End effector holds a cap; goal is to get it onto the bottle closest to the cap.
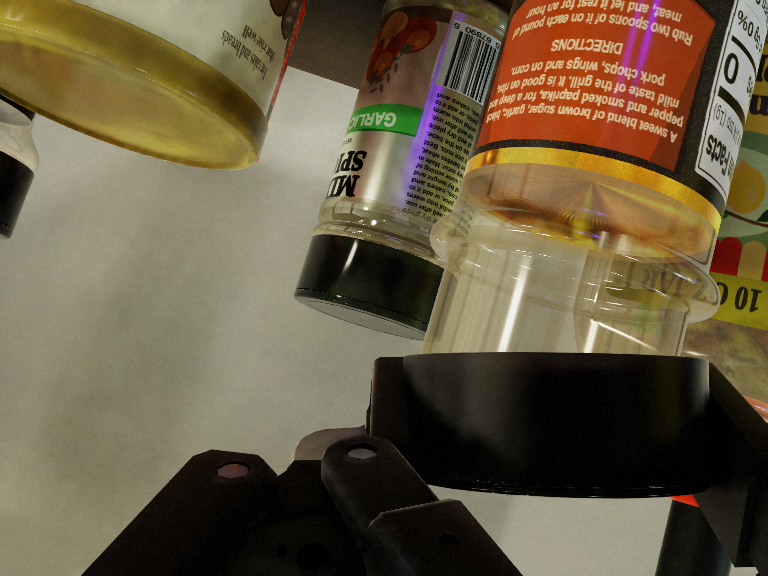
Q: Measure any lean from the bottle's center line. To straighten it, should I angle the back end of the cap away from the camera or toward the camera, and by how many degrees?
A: Toward the camera, 5 degrees

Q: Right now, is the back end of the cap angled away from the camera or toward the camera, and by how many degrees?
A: Away from the camera, 5 degrees

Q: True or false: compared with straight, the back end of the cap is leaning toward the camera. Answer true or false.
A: false

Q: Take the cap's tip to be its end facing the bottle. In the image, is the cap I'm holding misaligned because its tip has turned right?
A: No

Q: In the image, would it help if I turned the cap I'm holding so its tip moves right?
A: Yes

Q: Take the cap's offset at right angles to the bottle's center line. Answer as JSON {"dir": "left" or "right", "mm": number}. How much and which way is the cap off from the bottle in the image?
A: {"dir": "right", "mm": 0.9}

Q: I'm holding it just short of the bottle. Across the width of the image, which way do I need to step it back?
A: To the left.

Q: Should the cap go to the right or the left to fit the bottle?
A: It should go to the left.
